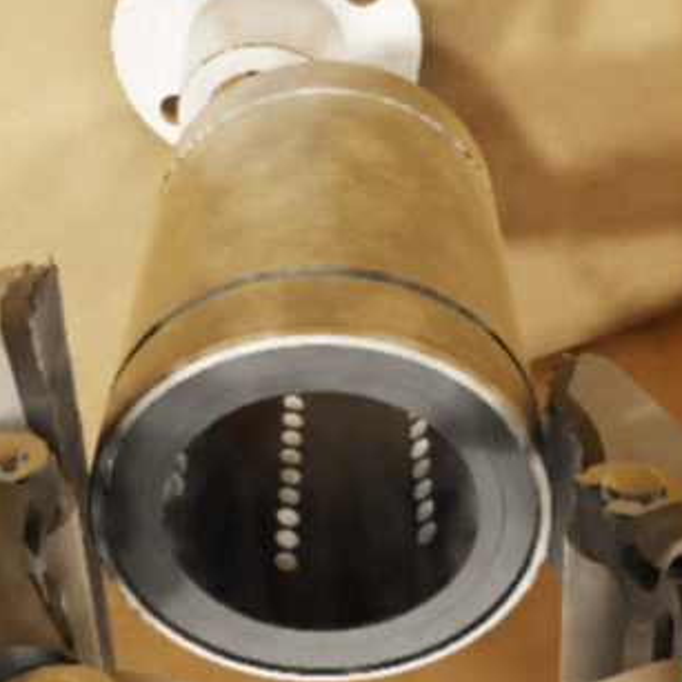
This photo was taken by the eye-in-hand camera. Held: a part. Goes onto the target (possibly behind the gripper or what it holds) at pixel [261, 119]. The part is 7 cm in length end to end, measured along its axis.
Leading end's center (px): [325, 215]
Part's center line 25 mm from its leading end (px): [324, 302]
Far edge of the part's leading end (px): [317, 351]
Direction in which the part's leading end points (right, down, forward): [0.02, -0.55, 0.84]
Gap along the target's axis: 22.5 mm
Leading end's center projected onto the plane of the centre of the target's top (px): [326, 129]
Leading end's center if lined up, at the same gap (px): [255, 204]
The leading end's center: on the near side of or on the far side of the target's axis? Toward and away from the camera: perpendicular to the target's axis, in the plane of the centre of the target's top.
Far side
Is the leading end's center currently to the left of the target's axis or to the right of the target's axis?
Right
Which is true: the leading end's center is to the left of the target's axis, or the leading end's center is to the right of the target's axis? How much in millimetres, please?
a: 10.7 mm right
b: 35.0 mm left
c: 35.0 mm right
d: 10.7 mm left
a
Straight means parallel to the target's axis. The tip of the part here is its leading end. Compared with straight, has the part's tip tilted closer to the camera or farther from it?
Farther from the camera.
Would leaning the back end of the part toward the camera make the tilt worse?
Yes
